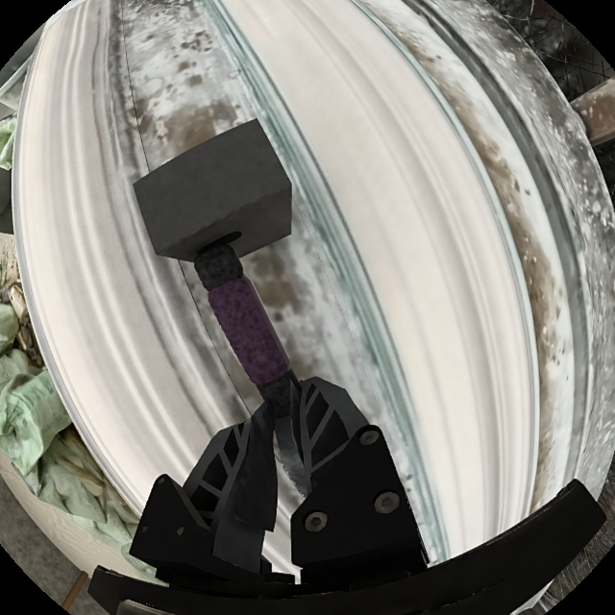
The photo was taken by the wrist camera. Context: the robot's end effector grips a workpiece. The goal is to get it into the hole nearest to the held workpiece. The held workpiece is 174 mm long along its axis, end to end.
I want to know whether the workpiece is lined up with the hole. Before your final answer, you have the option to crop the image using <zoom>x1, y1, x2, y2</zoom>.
<zoom>130, 210, 320, 400</zoom>
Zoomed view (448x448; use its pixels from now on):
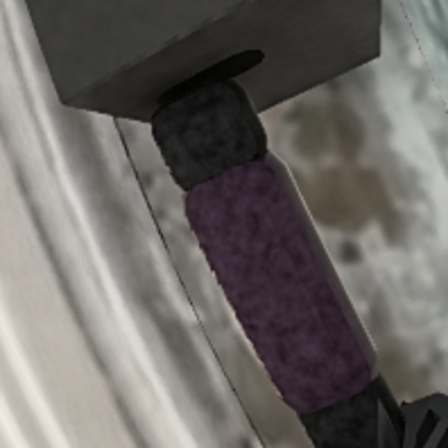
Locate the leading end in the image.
(189, 91)
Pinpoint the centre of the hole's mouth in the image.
(210, 78)
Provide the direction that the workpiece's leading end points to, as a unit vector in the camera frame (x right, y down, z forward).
[-0.40, -0.89, -0.22]
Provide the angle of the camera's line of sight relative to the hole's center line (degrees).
75
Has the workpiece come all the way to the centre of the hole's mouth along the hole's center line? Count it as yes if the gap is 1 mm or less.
yes
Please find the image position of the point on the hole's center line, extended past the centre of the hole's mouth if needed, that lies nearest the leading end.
(212, 83)
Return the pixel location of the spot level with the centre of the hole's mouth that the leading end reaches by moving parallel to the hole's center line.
(188, 86)
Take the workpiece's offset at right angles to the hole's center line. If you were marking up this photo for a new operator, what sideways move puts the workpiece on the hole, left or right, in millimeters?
Right, 4.2 mm
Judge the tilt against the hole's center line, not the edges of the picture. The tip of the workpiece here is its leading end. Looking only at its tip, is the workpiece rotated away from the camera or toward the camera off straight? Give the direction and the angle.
Toward the camera, 7°
